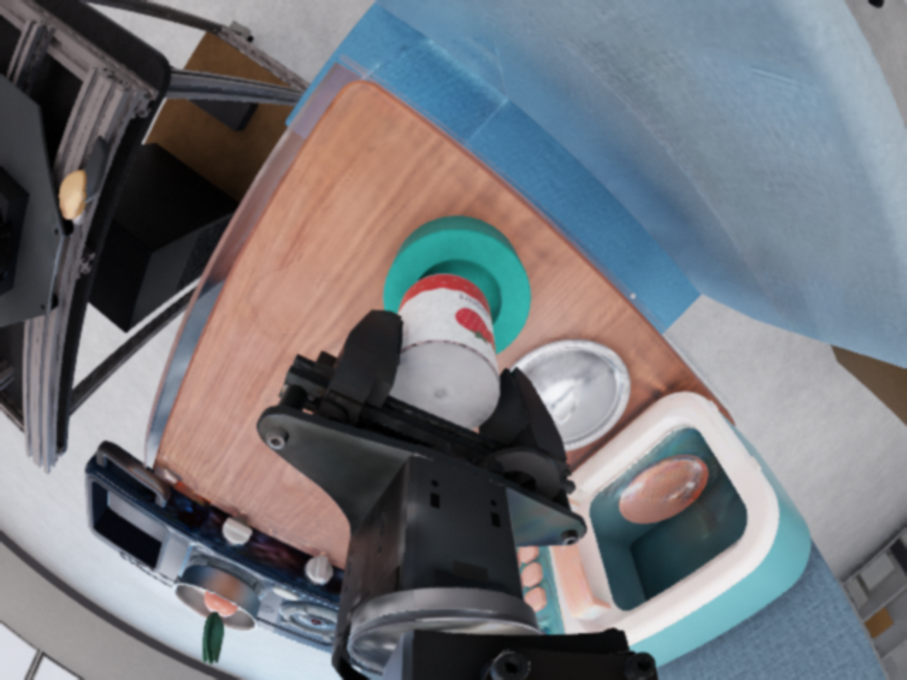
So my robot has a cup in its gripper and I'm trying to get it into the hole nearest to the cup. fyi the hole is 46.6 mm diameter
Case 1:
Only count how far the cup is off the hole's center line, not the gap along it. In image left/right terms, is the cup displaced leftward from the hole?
Yes
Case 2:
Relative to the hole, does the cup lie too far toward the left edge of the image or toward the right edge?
It lies too far toward the left edge.
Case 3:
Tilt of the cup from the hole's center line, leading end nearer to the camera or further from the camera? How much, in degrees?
4 degrees nearer
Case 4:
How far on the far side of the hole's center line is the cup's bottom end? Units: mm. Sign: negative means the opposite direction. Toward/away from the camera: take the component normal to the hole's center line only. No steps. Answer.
-0.6
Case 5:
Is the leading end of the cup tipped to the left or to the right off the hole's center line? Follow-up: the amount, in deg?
1 degree right
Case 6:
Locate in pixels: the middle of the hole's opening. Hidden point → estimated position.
(457, 302)
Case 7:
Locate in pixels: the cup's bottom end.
(444, 314)
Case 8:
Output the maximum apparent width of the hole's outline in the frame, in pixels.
89
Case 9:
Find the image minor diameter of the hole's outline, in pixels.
82
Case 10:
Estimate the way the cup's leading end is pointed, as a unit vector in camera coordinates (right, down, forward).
[0.01, -0.53, 0.85]
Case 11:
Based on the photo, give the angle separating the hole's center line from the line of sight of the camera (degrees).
23
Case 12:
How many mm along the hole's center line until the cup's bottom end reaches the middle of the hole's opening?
16.8 mm
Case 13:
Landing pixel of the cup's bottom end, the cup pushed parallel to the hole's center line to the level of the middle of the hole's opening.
(445, 301)
